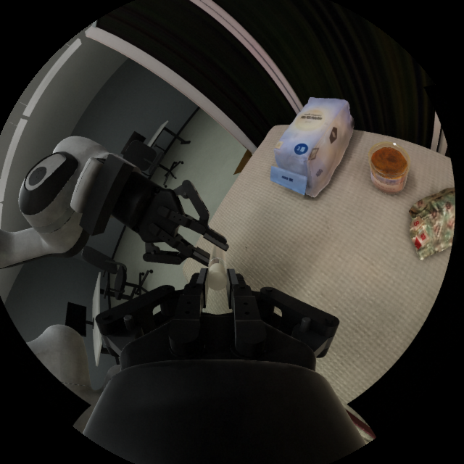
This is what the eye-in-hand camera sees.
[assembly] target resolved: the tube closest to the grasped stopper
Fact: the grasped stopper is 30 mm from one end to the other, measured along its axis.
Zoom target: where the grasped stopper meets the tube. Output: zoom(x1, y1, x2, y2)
zoom(160, 210, 260, 310)
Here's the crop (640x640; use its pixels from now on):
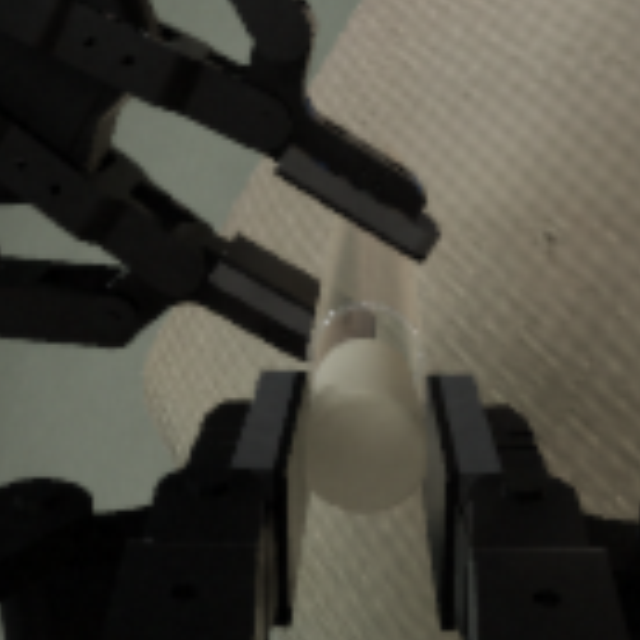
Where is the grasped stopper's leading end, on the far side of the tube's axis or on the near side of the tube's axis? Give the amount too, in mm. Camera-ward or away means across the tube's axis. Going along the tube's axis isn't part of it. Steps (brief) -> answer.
Leading end at (364, 382), tube at (366, 358)
Gap along the axis ≈ 6.2 mm
Pushed straight in, it lands at (365, 369)
Its miss has a component of 11.1 px to the far side
Scale that way ≈ 5.41 px/mm
Offset = 11.1 / 5.41 = 2.1 mm
So: Far side, 2.1 mm
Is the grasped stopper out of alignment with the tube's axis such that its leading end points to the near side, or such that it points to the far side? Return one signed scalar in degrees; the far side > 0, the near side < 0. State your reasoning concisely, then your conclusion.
Leading end at (364, 382)
30 mm back along its center line: (363, 457)
If it were straight, that would be at (361, 456)
The difference has a component of 0.3 px to the far side
At about 6.31 px/mm, that's 0.3 / 6.31 = 0.0 mm
Its rear end leans asin(0.0 / 30) = 0° that way
So: 0
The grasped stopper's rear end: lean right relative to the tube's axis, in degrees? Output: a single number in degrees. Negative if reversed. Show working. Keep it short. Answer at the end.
Leading end at (364, 382)
30 mm back along its center line: (363, 457)
If it were straight, that would be at (361, 456)
The difference has a component of 2.1 px right
At about 7.04 px/mm, that's 2.1 / 7.04 = 0.3 mm
Its rear end leans asin(0.3 / 30) = 1° that way, so its leading end points left
So: 1
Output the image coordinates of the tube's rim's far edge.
(364, 406)
